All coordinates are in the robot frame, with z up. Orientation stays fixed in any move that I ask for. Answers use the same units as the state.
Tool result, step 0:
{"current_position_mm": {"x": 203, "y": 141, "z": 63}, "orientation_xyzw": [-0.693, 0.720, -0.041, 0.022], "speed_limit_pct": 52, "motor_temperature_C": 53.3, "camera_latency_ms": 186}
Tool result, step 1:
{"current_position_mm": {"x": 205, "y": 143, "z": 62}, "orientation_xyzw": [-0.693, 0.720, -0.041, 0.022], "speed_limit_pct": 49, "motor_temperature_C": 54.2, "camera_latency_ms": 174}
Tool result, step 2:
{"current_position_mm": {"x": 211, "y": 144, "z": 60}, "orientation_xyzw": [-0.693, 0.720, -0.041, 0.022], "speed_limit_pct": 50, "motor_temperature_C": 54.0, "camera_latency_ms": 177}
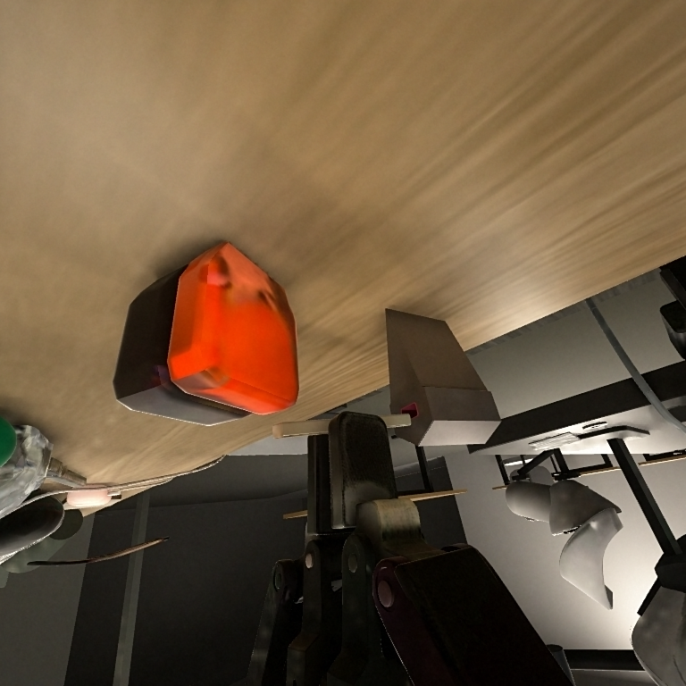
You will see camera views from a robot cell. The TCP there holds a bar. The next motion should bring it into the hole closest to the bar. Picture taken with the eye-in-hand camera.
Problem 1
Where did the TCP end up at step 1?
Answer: {"x": 205, "y": 143, "z": 62}
